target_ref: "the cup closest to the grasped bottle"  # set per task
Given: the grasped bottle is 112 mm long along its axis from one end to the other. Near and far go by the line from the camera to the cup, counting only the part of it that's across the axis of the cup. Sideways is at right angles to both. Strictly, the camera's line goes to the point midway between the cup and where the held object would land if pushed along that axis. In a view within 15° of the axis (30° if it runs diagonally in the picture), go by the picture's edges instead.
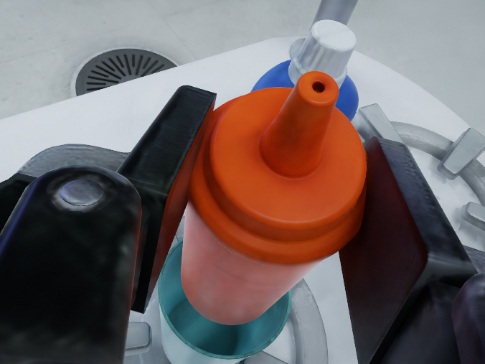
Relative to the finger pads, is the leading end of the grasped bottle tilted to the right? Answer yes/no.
yes
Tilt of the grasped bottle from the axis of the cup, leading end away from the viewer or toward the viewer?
away
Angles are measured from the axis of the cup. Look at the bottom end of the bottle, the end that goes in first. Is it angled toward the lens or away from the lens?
away
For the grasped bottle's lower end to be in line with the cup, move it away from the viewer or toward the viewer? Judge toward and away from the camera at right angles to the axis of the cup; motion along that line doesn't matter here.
toward
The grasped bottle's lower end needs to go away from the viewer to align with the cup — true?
no
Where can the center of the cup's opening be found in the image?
[226, 286]
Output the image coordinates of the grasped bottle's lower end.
[230, 273]
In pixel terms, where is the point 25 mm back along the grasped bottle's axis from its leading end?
[239, 254]
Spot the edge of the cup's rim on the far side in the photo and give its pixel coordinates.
[251, 235]
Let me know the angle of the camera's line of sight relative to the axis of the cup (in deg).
22
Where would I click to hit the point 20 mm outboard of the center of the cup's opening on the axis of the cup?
[237, 264]
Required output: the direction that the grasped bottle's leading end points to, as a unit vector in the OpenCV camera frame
[-0.09, 0.45, 0.89]
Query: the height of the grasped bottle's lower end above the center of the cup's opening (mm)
5.4
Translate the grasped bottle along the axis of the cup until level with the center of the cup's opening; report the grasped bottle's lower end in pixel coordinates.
[227, 278]
